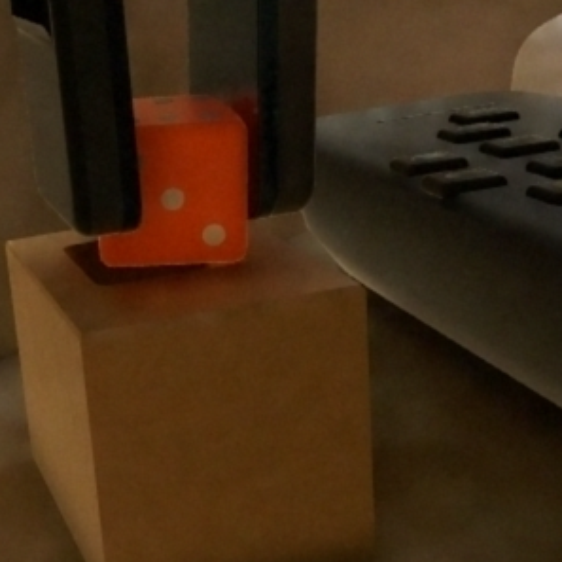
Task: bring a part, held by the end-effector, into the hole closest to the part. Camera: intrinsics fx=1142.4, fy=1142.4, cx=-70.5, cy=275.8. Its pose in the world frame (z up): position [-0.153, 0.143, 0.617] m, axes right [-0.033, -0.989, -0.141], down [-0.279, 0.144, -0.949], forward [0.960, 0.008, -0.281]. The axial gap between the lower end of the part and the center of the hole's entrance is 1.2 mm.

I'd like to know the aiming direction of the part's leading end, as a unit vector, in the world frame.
[0.07, 0.05, -1.00]
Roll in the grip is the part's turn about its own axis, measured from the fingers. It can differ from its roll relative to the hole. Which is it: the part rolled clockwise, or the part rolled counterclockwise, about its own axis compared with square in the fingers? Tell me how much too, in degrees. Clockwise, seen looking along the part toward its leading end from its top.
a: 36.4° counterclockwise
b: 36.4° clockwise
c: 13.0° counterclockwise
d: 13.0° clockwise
d
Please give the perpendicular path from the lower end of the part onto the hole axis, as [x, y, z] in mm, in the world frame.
[1.5, 1.4, 0.0]
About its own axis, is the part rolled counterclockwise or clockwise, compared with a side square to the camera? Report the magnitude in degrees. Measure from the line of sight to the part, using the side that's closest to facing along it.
Counterclockwise, 4.0°
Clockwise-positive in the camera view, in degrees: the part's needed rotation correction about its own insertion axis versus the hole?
-14.2°
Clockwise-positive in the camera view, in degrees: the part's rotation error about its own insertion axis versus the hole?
14.2°
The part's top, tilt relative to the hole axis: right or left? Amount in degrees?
Right, 3.5°
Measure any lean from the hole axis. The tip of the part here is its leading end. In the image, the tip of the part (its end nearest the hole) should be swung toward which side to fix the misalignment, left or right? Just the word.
right
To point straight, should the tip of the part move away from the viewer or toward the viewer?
toward
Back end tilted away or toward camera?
toward
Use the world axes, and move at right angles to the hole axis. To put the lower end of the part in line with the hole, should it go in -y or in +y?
+y
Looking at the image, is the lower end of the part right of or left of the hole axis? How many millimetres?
Right, 1.7 mm
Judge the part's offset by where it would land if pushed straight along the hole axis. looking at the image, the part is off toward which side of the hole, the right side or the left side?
the right side
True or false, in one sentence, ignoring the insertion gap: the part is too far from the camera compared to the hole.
False, it is not too far from the camera.
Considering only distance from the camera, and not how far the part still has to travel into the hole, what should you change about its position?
Move it farther from the camera
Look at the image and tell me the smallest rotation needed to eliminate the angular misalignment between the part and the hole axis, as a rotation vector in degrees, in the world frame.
[-3, 4, 0]
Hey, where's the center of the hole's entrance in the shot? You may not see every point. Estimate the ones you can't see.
(153, 252)
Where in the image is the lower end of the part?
(168, 244)
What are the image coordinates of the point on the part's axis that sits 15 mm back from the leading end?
(165, 112)
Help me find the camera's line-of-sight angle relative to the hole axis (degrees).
73.5°
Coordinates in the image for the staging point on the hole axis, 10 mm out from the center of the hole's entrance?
(146, 166)
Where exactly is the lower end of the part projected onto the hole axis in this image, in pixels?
(152, 242)
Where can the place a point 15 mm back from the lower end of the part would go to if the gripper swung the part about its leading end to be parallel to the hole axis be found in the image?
(156, 111)
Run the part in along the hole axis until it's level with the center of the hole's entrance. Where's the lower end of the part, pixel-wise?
(169, 254)
